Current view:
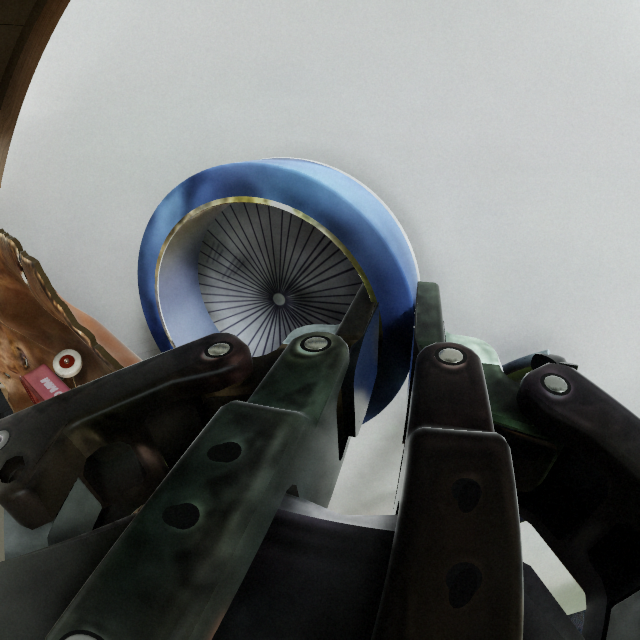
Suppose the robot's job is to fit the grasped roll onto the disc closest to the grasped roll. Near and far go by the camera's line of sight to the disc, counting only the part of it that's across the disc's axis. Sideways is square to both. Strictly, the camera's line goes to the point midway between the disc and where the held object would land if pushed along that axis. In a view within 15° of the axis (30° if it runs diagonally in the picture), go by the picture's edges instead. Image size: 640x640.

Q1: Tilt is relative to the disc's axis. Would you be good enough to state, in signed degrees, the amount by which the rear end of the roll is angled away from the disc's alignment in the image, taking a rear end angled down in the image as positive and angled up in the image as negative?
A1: +3°
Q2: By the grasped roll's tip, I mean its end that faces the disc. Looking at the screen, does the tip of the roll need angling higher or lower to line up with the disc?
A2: Lower
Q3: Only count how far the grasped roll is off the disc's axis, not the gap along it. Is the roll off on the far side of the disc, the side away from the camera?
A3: No
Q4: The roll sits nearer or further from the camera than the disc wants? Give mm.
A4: Nearer, 4.9 mm.
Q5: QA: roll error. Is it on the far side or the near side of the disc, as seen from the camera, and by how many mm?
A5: Near side, 4.9 mm
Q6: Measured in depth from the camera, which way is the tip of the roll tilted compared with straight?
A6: Toward the camera
